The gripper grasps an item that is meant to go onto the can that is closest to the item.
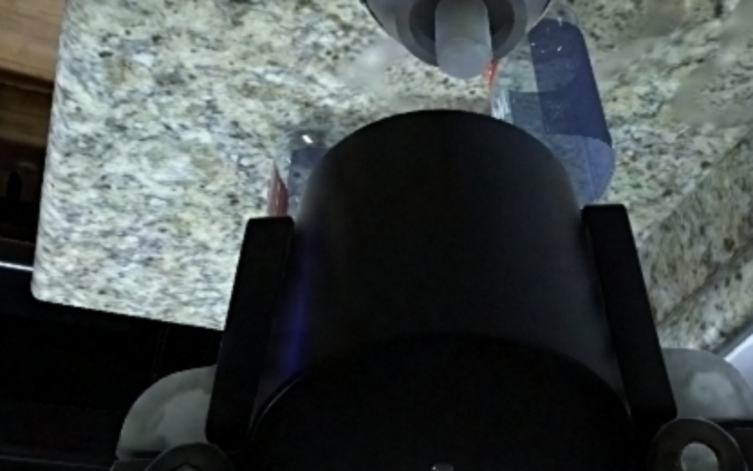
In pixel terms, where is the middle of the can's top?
(464, 61)
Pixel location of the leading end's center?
(439, 224)
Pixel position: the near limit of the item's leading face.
(431, 107)
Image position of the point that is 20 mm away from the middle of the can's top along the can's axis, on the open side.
(470, 129)
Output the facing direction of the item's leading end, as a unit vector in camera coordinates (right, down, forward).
[-0.04, -0.50, 0.86]
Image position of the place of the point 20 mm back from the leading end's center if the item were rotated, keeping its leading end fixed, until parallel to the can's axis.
(442, 323)
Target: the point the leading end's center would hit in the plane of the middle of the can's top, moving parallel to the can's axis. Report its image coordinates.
(435, 90)
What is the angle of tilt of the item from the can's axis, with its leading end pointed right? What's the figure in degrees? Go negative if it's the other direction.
0
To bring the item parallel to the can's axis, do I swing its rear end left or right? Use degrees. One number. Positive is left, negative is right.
0
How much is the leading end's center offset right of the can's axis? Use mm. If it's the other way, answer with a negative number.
-6.7
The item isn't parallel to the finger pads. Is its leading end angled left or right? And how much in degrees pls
0 degrees
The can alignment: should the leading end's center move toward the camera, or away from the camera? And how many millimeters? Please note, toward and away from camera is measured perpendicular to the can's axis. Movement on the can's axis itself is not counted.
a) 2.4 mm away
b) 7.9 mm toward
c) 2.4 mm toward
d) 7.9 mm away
b
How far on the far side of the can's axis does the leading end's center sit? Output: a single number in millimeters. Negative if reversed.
7.9
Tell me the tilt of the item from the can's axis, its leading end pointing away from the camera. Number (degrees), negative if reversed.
11
